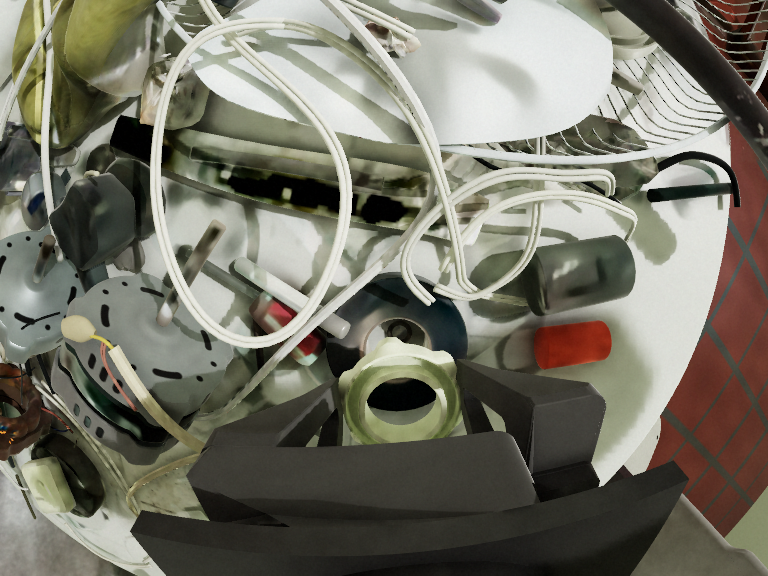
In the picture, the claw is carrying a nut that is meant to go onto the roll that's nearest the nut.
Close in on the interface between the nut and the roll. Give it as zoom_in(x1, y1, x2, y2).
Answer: zoom_in(270, 230, 520, 480)
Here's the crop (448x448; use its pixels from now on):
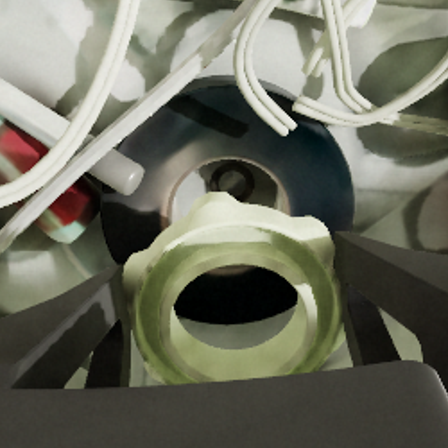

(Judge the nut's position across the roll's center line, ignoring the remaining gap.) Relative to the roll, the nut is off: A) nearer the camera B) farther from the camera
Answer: B

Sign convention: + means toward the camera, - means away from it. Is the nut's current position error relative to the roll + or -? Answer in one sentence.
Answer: The error is -.

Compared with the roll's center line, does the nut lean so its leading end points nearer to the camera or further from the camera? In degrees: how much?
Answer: 0°

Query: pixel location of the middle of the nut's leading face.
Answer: (235, 296)

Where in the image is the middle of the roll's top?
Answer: (228, 214)

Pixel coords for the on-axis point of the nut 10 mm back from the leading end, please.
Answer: (237, 316)

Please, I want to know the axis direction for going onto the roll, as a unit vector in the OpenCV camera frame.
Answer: [0.00, -0.19, 0.98]

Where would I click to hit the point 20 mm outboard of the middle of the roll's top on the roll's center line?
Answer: (231, 239)

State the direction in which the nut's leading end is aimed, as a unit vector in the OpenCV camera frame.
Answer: [0.00, -0.20, 0.98]

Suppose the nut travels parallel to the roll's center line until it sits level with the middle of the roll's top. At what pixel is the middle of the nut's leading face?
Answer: (229, 230)

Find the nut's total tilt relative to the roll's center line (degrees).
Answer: 0°
